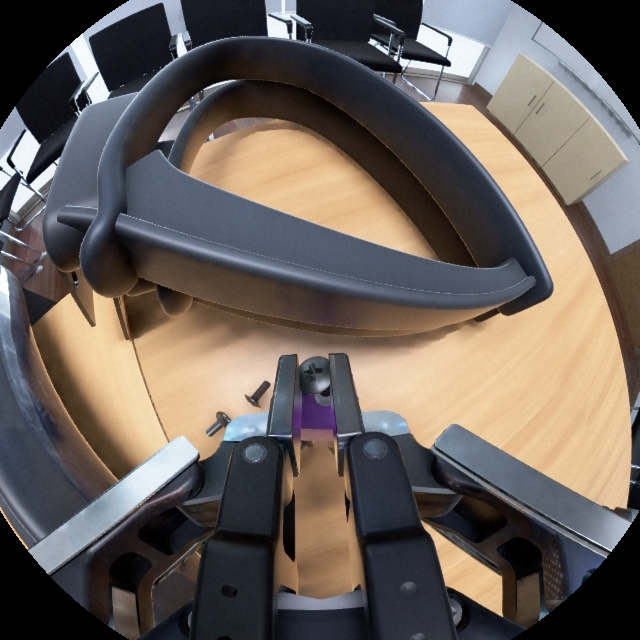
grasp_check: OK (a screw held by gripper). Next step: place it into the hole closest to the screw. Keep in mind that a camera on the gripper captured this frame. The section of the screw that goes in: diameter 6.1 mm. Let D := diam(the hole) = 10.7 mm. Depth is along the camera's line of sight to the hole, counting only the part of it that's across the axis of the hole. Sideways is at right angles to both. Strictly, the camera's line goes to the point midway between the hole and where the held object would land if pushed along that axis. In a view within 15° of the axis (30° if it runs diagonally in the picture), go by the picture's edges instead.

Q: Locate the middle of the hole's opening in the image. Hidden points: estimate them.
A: (326, 394)
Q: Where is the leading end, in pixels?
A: (327, 390)
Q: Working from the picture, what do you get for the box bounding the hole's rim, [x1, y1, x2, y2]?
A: [315, 384, 337, 404]
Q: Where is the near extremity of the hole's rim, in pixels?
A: (330, 403)
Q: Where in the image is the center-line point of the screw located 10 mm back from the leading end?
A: (319, 381)
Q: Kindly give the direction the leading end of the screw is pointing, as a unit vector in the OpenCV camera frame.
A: [0.31, 0.58, 0.75]
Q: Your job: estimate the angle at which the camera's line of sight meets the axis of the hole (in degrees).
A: 24
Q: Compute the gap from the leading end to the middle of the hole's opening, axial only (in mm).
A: 18.0
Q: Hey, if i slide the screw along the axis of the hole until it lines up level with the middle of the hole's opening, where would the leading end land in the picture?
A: (334, 405)
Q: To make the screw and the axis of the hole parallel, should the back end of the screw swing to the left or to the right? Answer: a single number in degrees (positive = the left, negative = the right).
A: -6
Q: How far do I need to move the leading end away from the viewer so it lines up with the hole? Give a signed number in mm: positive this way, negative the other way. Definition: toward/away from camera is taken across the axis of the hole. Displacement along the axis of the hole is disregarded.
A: 7.1
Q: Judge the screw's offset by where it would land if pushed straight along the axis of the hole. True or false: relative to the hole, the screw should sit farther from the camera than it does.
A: True
